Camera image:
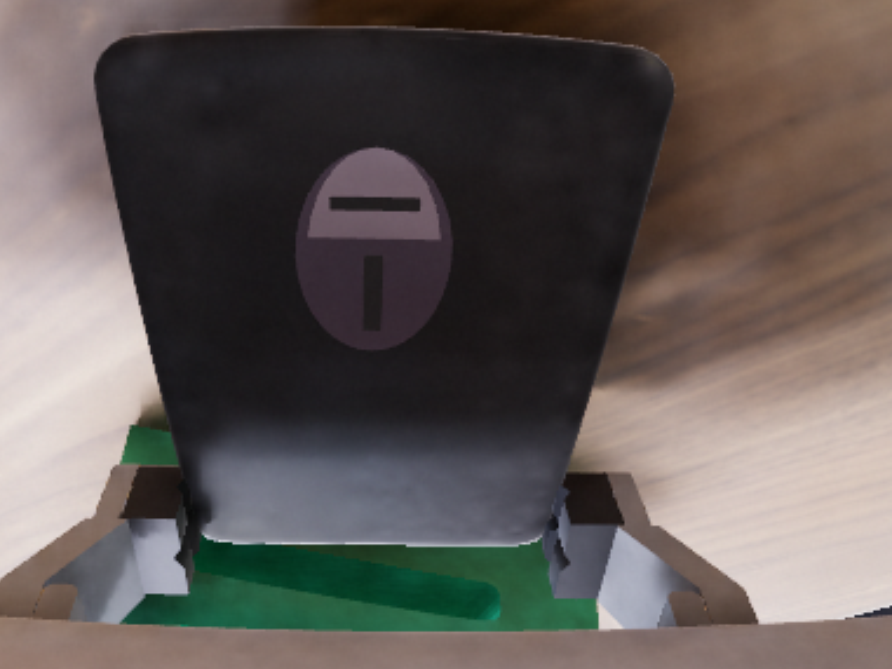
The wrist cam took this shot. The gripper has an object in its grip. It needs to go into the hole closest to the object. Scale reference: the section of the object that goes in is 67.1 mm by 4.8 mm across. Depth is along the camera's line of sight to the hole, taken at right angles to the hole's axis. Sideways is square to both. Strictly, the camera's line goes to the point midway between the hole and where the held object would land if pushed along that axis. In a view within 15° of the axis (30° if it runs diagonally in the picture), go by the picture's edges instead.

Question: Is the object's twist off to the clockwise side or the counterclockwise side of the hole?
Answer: counterclockwise
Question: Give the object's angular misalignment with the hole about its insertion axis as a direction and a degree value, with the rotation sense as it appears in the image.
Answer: anticlockwise 3 deg
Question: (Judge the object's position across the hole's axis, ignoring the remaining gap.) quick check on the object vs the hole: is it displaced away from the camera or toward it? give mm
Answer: toward the camera, 1 mm
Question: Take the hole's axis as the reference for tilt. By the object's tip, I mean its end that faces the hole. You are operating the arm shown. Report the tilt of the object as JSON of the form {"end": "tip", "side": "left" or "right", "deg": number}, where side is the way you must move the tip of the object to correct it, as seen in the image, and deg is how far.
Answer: {"end": "tip", "side": "left", "deg": 15}
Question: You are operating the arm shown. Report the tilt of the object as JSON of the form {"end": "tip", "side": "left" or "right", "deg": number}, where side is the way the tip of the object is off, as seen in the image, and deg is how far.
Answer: {"end": "tip", "side": "right", "deg": 15}
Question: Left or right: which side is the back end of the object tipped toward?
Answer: Left
